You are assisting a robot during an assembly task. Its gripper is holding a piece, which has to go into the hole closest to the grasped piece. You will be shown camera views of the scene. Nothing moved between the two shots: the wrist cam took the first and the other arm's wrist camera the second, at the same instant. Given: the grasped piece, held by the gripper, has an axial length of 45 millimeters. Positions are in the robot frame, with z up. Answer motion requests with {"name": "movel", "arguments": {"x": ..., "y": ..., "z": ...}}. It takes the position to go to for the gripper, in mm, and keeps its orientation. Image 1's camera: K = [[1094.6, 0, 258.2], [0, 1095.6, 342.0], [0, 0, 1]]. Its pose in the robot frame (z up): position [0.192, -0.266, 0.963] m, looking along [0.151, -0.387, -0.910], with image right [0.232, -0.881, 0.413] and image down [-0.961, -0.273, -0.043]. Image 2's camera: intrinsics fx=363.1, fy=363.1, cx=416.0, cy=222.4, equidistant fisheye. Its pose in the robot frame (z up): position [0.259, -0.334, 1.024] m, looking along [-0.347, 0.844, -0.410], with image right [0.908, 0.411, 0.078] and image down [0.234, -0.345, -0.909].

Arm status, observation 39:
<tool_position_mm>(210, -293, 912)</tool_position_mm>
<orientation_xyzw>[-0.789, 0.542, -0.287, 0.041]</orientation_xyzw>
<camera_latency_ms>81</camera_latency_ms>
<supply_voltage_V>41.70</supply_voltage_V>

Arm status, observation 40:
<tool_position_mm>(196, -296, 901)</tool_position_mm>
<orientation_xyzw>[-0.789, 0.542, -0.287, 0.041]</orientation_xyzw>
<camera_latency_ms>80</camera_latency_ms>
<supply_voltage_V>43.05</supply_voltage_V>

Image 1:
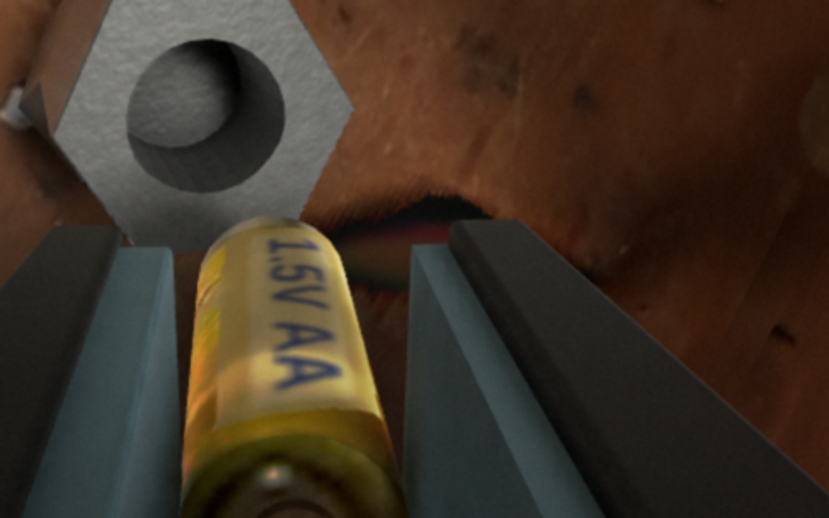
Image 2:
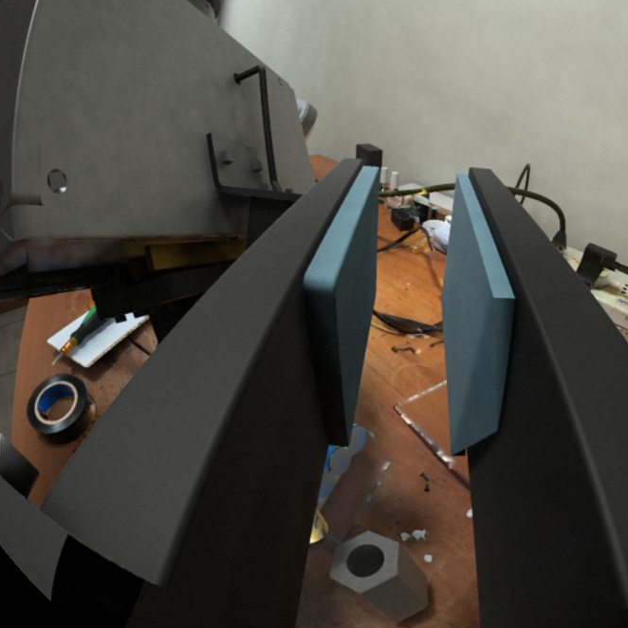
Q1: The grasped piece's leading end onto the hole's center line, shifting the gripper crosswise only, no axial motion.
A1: {"name": "movel", "arguments": {"x": 204, "y": -290, "z": 905}}

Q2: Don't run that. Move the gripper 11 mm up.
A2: {"name": "movel", "arguments": {"x": 196, "y": -296, "z": 912}}

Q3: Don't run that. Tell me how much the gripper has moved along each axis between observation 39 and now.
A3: (-14, -3, -11)
